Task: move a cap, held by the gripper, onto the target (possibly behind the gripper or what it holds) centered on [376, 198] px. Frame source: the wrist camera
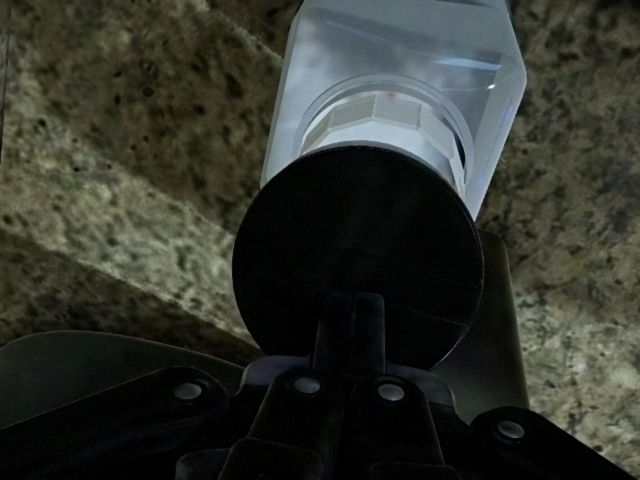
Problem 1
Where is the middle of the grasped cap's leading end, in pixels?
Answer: [358, 254]
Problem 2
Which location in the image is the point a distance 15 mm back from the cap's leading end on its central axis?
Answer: [356, 268]
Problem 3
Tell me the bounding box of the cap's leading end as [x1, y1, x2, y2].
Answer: [246, 140, 473, 362]
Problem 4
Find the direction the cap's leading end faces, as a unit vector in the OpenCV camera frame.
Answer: [0.08, -0.19, 0.98]
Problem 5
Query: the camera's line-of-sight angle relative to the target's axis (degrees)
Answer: 28
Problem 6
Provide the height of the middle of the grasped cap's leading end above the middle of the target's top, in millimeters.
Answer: 33.5
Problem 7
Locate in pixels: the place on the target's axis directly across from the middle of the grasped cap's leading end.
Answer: [366, 262]
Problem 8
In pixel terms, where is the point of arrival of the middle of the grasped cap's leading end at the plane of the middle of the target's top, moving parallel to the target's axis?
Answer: [369, 191]
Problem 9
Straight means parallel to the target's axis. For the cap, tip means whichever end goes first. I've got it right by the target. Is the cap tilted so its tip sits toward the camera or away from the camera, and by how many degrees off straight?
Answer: Tip away from the camera, 20°
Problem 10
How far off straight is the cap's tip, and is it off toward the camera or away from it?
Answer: 20°, away from the camera
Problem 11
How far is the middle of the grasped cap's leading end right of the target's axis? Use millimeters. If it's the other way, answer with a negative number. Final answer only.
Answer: -2.2
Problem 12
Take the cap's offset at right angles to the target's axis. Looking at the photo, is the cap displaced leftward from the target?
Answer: Yes
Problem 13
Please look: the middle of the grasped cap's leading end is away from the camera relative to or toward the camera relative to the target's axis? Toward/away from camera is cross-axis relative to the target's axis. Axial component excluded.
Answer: Toward
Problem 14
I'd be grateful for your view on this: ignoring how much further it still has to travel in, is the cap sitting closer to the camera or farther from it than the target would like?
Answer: closer
